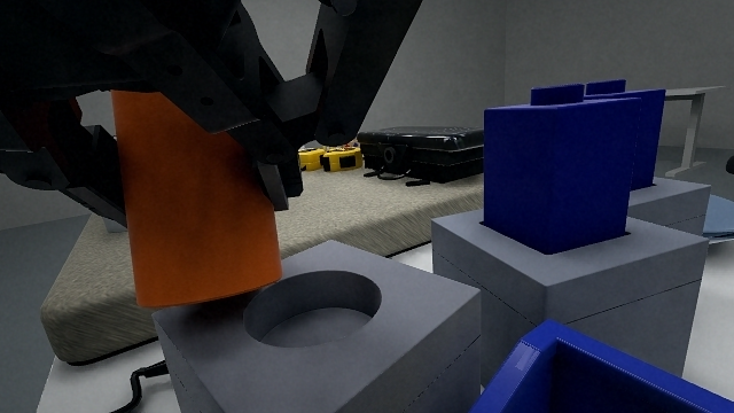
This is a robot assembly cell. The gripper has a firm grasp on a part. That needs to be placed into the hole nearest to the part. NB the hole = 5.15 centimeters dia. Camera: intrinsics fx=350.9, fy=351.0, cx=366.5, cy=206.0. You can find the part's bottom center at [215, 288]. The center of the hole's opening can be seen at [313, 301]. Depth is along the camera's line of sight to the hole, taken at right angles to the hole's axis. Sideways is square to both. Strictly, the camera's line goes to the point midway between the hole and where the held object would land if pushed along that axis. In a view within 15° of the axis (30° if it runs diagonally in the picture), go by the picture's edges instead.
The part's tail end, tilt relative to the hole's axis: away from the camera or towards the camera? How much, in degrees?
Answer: Away, 17 deg
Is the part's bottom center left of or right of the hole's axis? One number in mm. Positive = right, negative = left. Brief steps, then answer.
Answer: Bottom at [215, 288], hole at [313, 301]
Gap along the axis ≈ 11.4 mm
Pushed straight in, it lands at [222, 315]
Its miss has a component of 92.6 px left
Scale that way ≈ 2.77 px/mm
Offset = 92.6 / 2.77 = 33.4 mm
Final answer: -33.4
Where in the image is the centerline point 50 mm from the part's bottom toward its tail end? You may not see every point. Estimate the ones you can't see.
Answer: [198, 153]
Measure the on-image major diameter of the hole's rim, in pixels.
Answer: 141 px
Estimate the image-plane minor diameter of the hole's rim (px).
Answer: 72 px
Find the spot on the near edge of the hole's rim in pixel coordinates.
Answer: [331, 341]
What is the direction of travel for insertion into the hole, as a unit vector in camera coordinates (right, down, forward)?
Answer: [0.09, 0.96, 0.28]
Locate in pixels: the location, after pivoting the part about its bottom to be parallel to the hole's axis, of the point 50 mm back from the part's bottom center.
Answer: [183, 152]
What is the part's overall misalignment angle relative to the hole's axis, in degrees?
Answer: 18 deg
